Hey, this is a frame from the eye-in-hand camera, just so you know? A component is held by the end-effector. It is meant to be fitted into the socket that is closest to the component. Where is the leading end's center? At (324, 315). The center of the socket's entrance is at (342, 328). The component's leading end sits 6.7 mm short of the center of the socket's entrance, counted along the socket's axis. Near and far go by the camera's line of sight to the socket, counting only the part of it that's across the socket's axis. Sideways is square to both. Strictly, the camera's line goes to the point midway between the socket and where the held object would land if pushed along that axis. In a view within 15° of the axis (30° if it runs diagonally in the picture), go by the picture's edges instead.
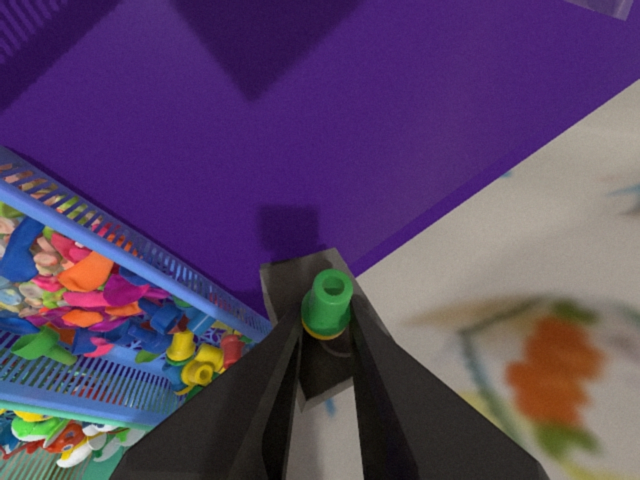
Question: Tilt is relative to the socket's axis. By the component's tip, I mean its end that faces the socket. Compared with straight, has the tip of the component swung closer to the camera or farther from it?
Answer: farther
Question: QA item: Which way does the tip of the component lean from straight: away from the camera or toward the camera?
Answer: The tip leans 4° away from the camera.
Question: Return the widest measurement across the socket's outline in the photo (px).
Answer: 49 px
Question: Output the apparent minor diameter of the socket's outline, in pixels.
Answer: 44 px
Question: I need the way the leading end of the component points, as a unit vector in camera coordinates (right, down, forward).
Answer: [-0.09, 0.61, 0.78]
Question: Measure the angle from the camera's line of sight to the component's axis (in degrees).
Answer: 21°
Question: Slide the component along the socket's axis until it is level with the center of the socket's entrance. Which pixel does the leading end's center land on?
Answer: (322, 321)
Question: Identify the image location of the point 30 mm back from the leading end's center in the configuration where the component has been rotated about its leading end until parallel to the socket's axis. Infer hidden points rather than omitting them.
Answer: (333, 282)
